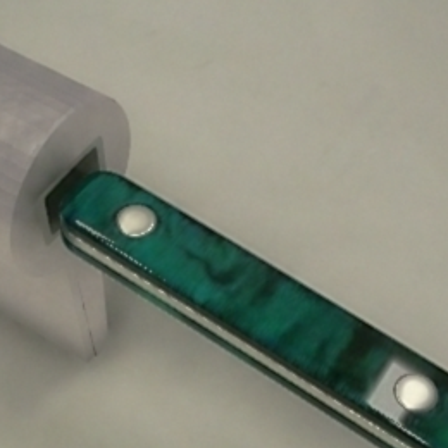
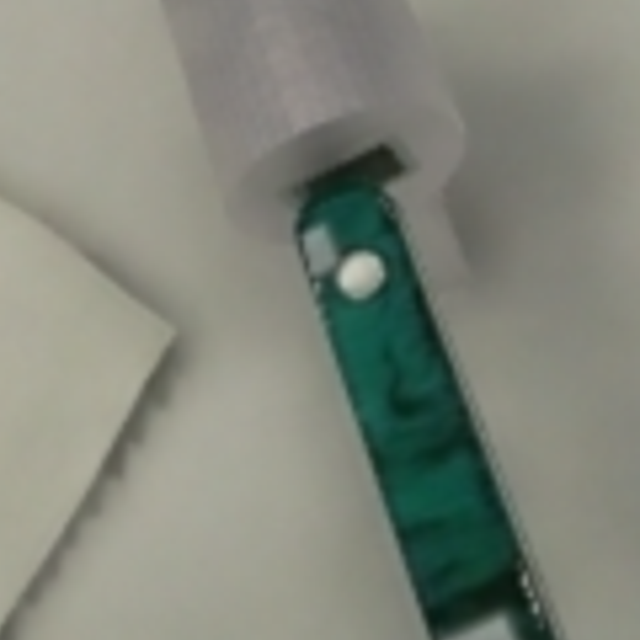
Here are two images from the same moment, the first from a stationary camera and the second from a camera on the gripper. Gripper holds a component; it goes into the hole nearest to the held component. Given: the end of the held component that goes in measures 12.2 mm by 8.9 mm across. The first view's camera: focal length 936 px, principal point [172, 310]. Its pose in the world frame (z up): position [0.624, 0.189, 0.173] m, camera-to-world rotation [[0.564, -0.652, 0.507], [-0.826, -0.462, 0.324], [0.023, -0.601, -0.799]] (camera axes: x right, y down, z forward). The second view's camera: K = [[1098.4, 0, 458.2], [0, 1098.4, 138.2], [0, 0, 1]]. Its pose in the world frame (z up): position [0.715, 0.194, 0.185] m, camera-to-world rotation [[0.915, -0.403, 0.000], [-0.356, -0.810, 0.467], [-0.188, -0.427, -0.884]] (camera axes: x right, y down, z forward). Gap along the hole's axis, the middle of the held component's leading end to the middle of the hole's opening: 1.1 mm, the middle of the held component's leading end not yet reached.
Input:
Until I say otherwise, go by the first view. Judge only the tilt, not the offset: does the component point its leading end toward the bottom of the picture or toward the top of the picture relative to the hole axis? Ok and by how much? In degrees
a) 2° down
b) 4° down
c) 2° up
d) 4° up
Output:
d
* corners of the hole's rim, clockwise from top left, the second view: [287, 189], [385, 141], [410, 171], [317, 216]
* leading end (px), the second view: [339, 192]
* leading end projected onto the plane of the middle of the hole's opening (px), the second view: [336, 184]
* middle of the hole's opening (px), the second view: [350, 180]
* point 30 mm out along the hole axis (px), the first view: [239, 279]
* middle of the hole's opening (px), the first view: [73, 191]

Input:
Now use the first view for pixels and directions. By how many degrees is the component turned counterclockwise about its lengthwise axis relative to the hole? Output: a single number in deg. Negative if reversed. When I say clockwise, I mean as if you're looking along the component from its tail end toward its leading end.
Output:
0

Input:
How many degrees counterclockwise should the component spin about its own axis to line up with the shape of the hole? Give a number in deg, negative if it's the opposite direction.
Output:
0

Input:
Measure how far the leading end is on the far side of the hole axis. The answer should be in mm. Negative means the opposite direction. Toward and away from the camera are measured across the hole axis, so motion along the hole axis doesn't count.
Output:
-1
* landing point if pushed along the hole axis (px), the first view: [66, 196]
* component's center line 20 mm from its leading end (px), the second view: [395, 345]
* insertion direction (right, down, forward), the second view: [-0.36, -0.81, 0.47]
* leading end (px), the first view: [72, 199]

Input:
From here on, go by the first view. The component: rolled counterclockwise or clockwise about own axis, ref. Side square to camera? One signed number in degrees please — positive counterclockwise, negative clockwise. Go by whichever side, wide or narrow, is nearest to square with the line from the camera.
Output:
-30

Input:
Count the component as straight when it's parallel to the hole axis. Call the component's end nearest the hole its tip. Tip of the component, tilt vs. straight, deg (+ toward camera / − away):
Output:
4°

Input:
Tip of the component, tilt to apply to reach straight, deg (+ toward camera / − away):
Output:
-4°
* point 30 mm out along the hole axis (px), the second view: [436, 409]
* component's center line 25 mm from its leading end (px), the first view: [207, 283]
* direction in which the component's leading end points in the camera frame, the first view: [-0.81, -0.52, 0.26]
